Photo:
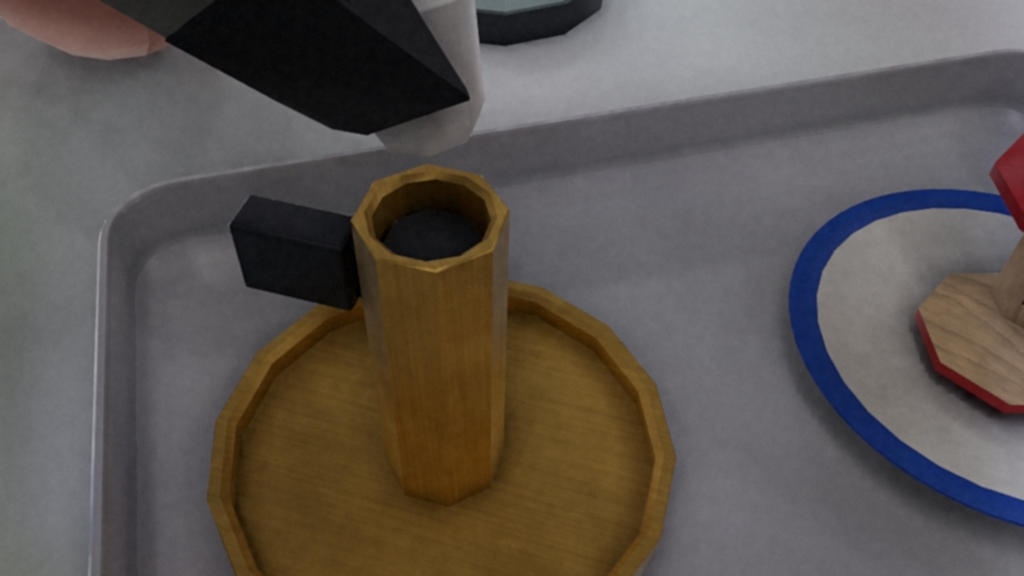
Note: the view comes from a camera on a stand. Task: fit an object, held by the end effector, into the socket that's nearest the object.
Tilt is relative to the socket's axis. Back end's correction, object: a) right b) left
a
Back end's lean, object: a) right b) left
b
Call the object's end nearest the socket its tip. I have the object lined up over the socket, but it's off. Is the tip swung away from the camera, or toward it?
Toward the camera.
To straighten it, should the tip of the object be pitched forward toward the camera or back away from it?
The tip should be pitched back away from the camera.
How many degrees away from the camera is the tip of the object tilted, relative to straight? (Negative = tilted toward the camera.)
-2°
